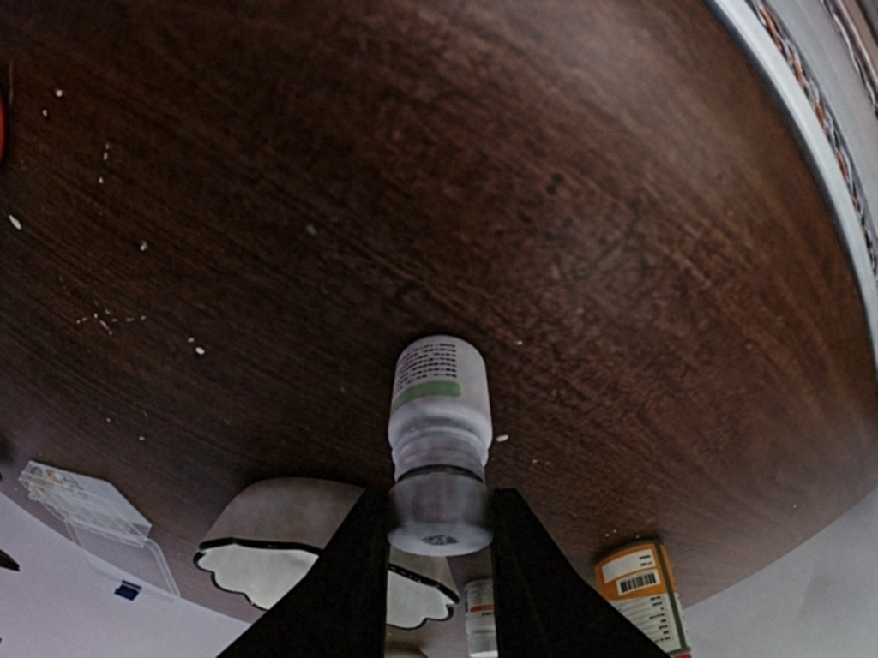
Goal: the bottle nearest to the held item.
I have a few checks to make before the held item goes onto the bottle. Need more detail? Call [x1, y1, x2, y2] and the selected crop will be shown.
[370, 400, 540, 570]
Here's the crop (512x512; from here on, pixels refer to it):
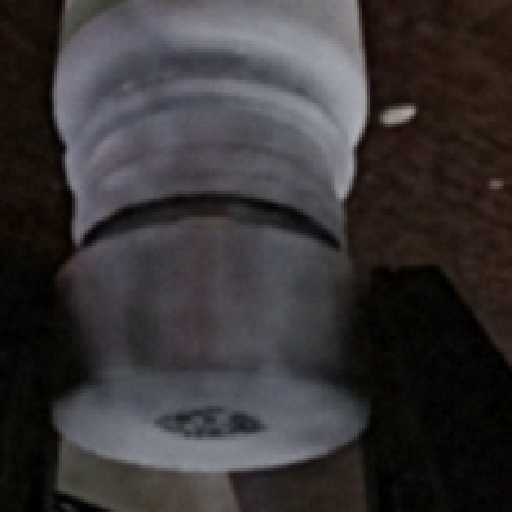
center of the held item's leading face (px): (210, 293)
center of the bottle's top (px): (208, 275)
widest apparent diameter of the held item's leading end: 313 px
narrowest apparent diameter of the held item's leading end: 133 px
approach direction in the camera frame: [0.01, -0.59, 0.81]
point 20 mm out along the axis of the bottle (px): (206, 494)
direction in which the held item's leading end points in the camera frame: [0.00, -0.65, 0.76]
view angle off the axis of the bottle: 58°
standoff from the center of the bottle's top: 0.20 cm
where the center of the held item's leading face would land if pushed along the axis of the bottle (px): (210, 273)
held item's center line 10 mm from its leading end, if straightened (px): (209, 400)
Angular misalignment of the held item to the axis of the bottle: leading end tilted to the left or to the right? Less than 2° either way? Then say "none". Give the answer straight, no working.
none
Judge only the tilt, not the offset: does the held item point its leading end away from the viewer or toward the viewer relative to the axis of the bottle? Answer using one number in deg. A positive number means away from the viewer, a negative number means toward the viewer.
-5
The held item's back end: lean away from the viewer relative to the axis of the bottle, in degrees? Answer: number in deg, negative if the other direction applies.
+5
